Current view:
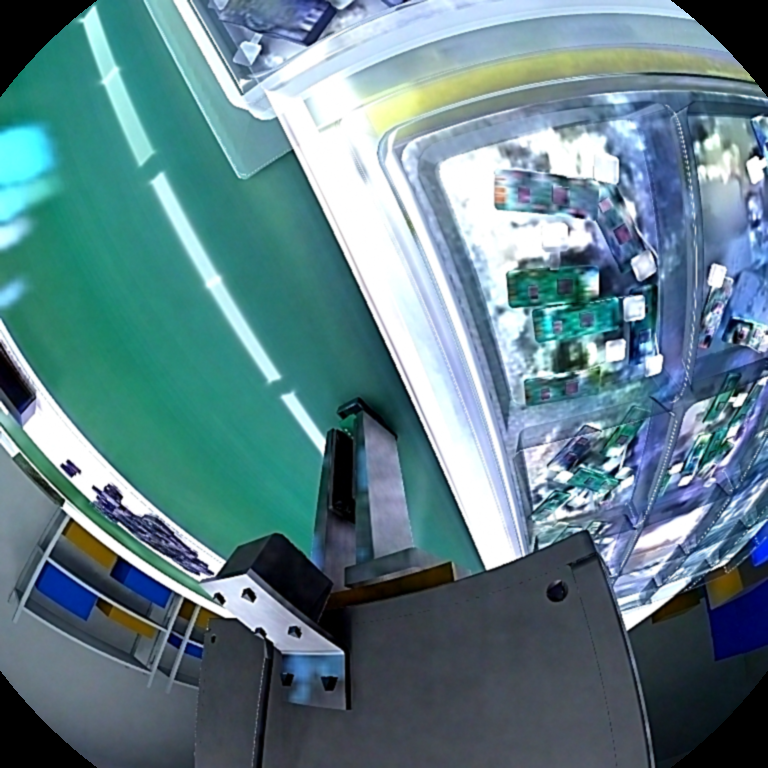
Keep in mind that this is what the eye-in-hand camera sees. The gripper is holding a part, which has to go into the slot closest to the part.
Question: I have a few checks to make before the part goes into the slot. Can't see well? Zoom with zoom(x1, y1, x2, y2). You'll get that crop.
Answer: zoom(320, 380, 420, 480)
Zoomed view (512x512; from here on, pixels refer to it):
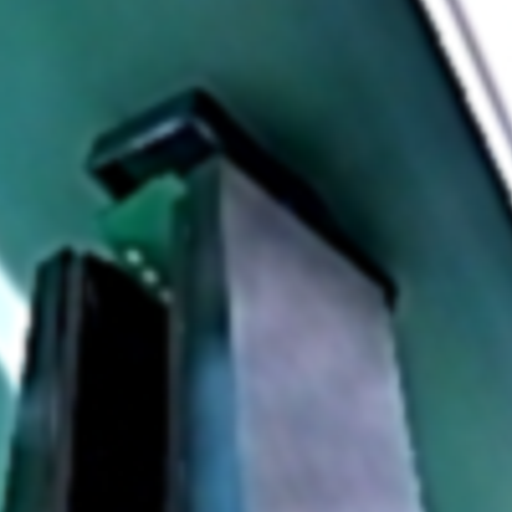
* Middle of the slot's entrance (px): [241, 244]
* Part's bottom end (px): [225, 303]
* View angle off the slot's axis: 48.1°
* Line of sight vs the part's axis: 34.7°
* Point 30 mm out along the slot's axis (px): [175, 485]
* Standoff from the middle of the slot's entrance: 8.2 mm
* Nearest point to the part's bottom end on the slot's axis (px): [225, 305]
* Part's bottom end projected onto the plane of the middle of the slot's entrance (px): [242, 242]
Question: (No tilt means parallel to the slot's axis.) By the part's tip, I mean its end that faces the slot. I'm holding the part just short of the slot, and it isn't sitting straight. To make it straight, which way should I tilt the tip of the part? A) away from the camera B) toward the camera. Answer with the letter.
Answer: B
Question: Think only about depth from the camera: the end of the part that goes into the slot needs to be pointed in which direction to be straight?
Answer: Toward the camera
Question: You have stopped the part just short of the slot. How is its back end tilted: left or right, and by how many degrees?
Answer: Left, 4.5°
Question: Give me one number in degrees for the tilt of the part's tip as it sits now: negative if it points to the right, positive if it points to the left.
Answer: -4.5°
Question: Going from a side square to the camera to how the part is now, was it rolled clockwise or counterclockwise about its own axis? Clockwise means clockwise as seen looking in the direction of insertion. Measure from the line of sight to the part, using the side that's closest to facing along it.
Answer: Clockwise
